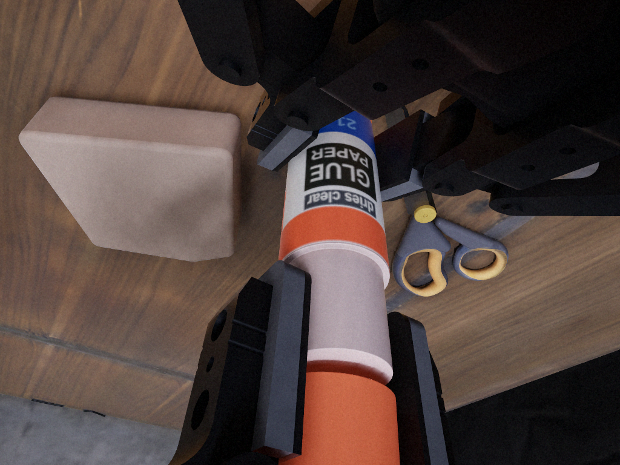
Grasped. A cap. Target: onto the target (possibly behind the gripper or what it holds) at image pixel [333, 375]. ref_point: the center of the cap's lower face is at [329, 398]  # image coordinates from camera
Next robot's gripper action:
Move the cap 0.9 mm right and 4.8 mm towards the camera. Then push it straight on.
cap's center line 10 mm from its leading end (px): [327, 450]
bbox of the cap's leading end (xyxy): [264, 371, 395, 419]
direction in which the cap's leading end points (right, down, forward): [0.06, -0.75, 0.66]
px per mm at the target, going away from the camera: 2.0
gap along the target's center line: 2.8 mm
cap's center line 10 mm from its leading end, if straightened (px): [329, 450]
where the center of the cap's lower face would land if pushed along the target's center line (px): [329, 384]
